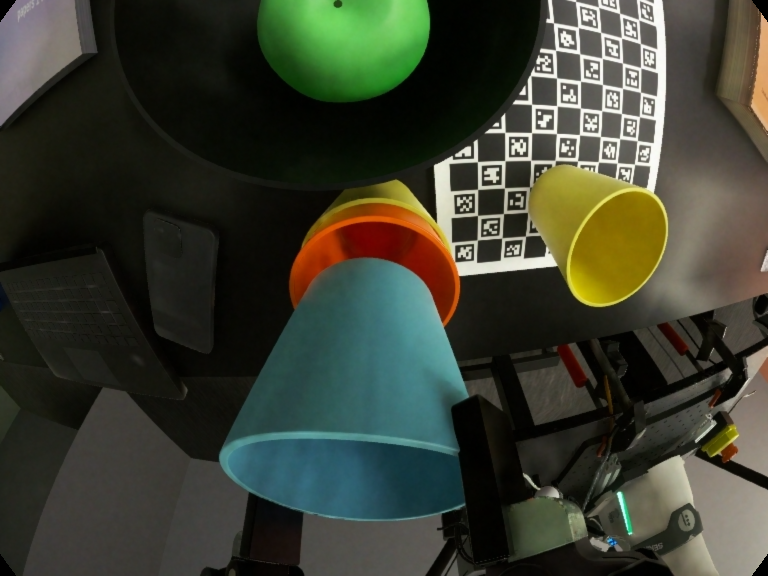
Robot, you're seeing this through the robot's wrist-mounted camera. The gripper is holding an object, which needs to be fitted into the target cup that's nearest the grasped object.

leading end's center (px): [368, 311]
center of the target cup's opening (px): [374, 297]
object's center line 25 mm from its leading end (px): [365, 353]
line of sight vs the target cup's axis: 37°
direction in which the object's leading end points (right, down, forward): [0.02, -0.60, 0.80]
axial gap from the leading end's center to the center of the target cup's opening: 5.5 mm
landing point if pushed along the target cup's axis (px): [368, 303]

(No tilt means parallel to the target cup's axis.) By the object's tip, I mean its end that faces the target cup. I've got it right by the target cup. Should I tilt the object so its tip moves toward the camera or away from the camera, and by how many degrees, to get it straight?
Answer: Tip away from the camera, 2°

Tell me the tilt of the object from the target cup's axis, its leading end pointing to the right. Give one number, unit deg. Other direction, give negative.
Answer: 1

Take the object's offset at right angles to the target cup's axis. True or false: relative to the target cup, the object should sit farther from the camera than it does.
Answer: False
